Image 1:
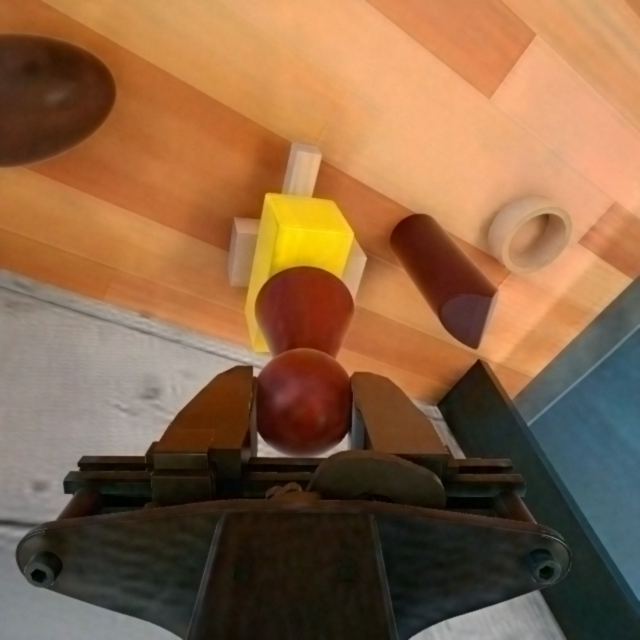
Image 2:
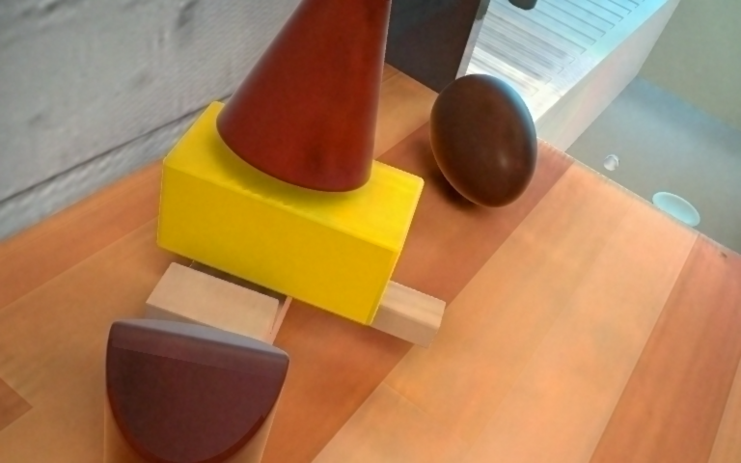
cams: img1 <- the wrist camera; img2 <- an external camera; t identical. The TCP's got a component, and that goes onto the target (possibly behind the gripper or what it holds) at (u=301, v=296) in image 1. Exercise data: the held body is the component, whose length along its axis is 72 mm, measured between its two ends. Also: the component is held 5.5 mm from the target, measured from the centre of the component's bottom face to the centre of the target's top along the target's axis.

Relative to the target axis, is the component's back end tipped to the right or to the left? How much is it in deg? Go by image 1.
10 degrees left
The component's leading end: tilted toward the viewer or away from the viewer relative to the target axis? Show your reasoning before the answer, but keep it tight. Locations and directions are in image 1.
Leading end at (304, 310)
50 mm back along its center line: (303, 390)
If it were straight, that would be at (338, 403)
The difference has a component of 19.9 px toward the viewer
At about 2.17 px/mm, that's 19.9 / 2.17 = 9.2 mm
Its back end leans asin(9.2 / 50) = 11° that way, so its leading end points away from the viewer
Final answer: Away
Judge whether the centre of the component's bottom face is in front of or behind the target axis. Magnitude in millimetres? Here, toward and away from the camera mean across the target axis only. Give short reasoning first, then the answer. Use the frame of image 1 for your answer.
Image 1: leading end at (304, 310), target at (301, 296)
Image 2: leading end at (294, 148), target at (301, 168)
Let g be the gap along the axis, d the offset away from image 1's camera, and s the offset to the right in image 1
s ≈ -0.7 mm
In image 1 it looks 5.5 mm out along the axis: 0.6 g + 0.8 d = 5.5
In image 2 it looks 4.2 mm out along the axis: 0.79 g - 0.19 d - 0.59 s = 4.2
Solving: g = 5.5 mm, d = 2.8 mm
Final answer: 2.8 mm behind
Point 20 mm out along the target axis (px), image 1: (312, 327)
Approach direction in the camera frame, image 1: [-0.24, -0.60, 0.77]
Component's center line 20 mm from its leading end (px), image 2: (323, 73)
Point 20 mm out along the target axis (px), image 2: (318, 101)
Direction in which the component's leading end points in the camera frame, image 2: [-0.38, 0.80, 0.46]
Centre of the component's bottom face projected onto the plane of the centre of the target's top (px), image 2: (290, 166)
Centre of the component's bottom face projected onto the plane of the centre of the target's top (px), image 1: (301, 302)
